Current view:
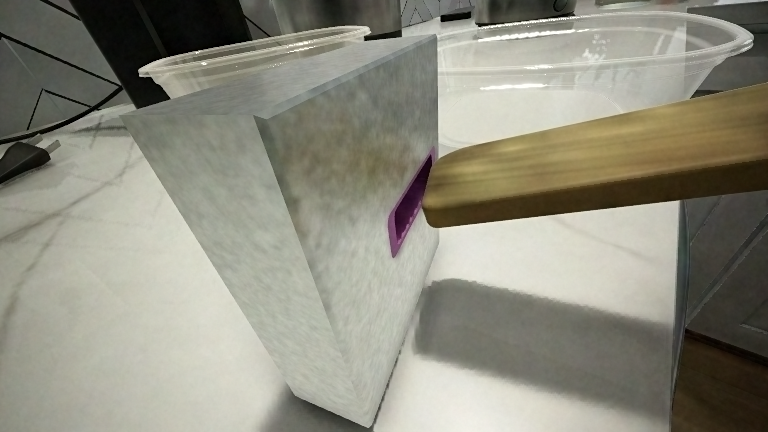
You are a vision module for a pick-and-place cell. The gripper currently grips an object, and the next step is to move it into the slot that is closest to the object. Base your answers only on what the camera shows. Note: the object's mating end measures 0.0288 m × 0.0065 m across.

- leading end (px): (428, 186)
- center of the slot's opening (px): (416, 194)
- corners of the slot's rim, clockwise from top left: (431, 152), (432, 181), (397, 247), (393, 213)
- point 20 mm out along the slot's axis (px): (497, 202)
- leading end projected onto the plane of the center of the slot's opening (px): (417, 185)

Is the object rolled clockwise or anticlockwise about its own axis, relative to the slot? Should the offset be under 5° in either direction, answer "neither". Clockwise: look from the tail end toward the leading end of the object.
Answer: neither

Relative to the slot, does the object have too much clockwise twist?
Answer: No.

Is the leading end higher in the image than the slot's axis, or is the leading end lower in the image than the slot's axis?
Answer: higher

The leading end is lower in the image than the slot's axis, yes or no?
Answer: no

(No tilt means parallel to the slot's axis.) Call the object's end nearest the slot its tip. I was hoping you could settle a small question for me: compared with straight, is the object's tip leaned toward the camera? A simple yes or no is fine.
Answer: No

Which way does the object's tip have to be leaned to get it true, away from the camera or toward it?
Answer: Toward

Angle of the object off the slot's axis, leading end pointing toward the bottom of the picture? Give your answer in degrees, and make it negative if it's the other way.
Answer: 14

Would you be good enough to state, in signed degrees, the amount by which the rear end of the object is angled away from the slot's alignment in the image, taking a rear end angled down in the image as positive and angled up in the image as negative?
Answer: -14°
